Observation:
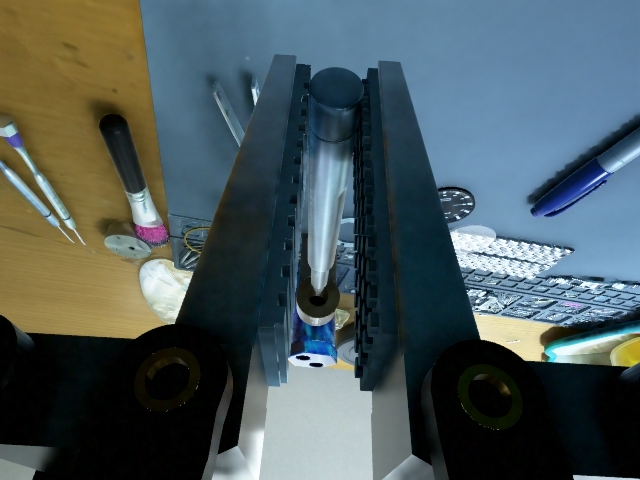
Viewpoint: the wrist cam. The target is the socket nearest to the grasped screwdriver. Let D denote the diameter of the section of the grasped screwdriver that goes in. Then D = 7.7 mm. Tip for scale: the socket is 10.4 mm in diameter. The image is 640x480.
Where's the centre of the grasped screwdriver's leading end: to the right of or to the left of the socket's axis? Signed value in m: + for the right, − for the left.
-0.0001
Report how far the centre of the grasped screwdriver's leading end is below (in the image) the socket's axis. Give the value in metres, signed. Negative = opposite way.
-0.0015
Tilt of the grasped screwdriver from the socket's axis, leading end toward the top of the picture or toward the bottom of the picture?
Down
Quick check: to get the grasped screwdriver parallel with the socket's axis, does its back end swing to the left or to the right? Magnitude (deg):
Right, 1 deg
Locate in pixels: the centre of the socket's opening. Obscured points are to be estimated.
(318, 295)
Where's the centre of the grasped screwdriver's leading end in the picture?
(318, 292)
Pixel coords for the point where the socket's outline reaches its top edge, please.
(318, 286)
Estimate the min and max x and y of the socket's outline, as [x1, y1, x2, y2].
[308, 286, 328, 305]
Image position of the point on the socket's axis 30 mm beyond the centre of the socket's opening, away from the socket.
(320, 282)
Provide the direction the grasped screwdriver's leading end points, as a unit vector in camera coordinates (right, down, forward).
[-0.03, 0.40, 0.91]
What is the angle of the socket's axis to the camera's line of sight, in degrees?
12 deg
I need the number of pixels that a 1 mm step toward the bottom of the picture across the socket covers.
1.9
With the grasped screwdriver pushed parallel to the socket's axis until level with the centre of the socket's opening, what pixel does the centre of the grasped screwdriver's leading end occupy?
(318, 293)
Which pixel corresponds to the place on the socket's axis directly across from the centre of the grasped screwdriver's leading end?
(318, 295)
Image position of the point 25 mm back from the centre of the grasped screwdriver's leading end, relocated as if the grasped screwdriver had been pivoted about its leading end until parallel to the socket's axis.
(320, 280)
